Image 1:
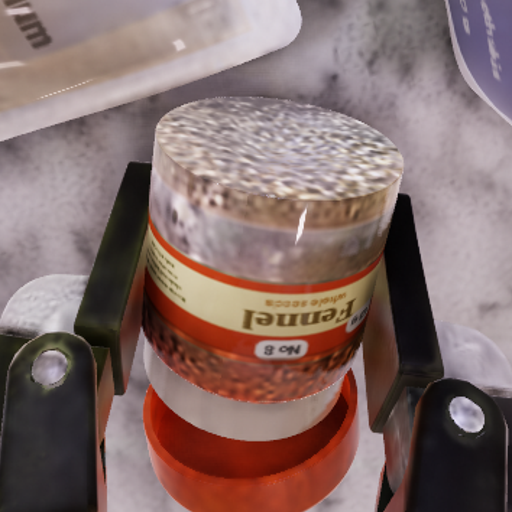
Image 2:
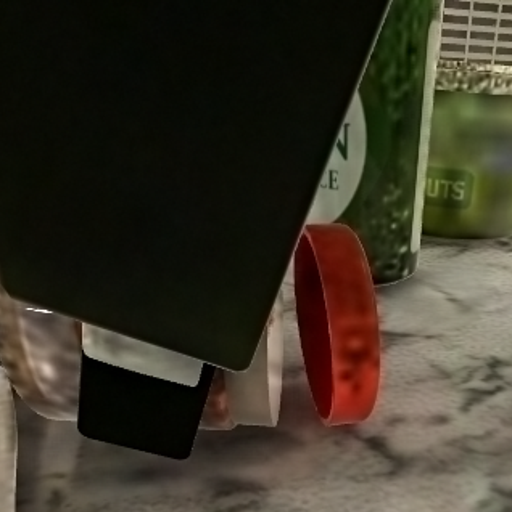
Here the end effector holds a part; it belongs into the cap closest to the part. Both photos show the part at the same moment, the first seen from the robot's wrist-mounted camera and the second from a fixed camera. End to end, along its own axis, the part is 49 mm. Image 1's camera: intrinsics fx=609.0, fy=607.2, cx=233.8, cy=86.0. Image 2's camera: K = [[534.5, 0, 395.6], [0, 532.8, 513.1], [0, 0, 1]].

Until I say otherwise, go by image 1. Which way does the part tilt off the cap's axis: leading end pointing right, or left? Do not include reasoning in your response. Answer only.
Left
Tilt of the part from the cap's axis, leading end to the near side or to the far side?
Far side
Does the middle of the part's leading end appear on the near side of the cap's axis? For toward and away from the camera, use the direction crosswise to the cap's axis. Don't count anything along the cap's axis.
No
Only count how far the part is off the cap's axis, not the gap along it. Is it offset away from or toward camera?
Away
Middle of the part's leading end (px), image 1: (243, 354)
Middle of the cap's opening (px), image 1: (248, 390)
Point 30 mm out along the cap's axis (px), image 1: (231, 262)
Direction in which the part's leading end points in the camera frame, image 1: [-0.12, 0.94, 0.32]
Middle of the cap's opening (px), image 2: (312, 331)
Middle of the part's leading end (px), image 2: (276, 337)
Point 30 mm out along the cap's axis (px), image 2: (175, 343)
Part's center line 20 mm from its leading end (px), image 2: (185, 330)
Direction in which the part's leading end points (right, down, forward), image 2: [0.99, 0.03, 0.14]
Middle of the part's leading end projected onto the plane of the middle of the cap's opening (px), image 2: (312, 334)
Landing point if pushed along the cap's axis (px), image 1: (248, 387)
